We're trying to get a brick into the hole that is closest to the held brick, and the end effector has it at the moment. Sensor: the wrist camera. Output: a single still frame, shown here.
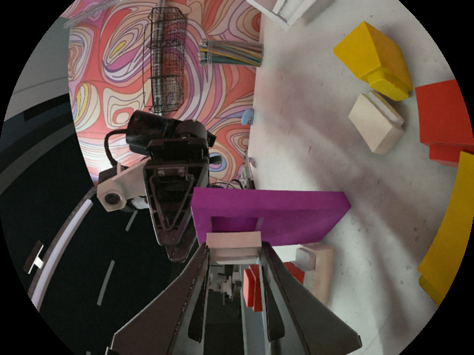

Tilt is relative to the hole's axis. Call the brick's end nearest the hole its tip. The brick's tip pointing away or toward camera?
toward
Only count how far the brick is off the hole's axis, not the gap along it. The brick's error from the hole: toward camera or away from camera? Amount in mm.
Away from camera, 2.9 mm.
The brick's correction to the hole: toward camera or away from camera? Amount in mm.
Toward camera, 2.9 mm.
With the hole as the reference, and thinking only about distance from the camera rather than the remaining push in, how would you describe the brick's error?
Further from the camera than the target
